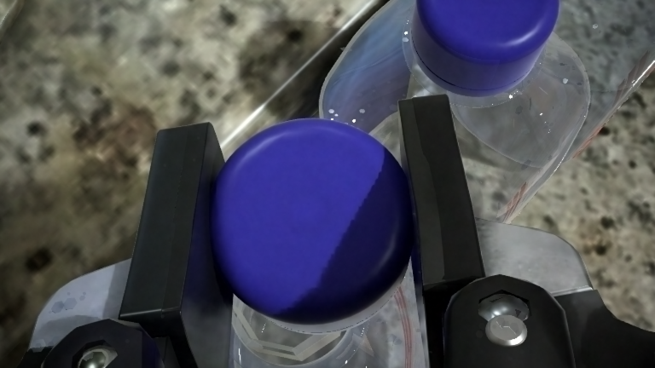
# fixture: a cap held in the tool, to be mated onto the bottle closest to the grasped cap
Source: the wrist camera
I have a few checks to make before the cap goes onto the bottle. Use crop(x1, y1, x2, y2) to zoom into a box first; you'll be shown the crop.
crop(120, 8, 480, 368)
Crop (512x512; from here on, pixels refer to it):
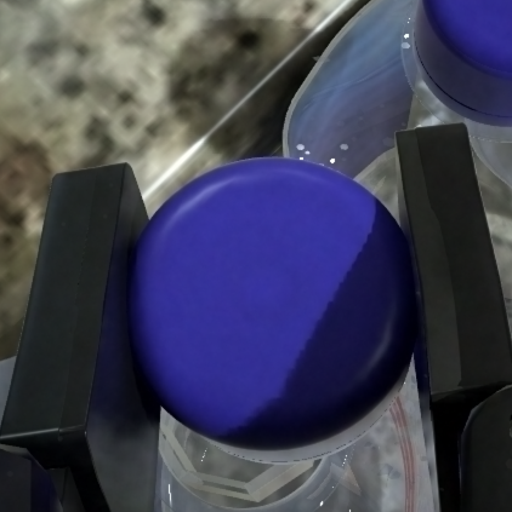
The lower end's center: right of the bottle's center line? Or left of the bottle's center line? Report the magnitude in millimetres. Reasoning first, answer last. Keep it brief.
Lower end at (282, 332), bottle at (233, 401)
Gap along the axis ≈ 20.6 mm
Pushed straight on, it lands at (289, 365)
Its miss has a component of 55.2 px right
Scale that way ≈ 7.69 px/mm
Offset = 55.2 / 7.69 = 7.2 mm
Final answer: 7.2 mm right
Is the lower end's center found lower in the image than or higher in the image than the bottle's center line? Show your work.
Lower end at (282, 332), bottle at (233, 401)
Gap along the axis ≈ 20.6 mm
Pushed straight on, it lands at (289, 365)
Its miss has a component of 35.9 px up in the image
Scale that way ≈ 7.64 px/mm
Offset = 35.9 / 7.64 = 4.7 mm
Final answer: higher
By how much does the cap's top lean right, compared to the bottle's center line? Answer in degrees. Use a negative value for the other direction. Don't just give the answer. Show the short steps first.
Lower end at (282, 332)
20 mm back along its center line: (267, 292)
If it were straight, that would be at (273, 288)
The difference has a component of 6.3 px left
At about 10.57 px/mm, that's 6.3 / 10.57 = 0.6 mm
Its top leans asin(0.6 / 20) = 2° that way, so its lower end points right
Final answer: -2
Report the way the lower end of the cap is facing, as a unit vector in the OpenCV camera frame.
[0.06, 0.27, 0.96]
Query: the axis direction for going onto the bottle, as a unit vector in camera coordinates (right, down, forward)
[0.03, 0.28, 0.96]
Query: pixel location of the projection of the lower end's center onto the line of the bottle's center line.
(218, 374)
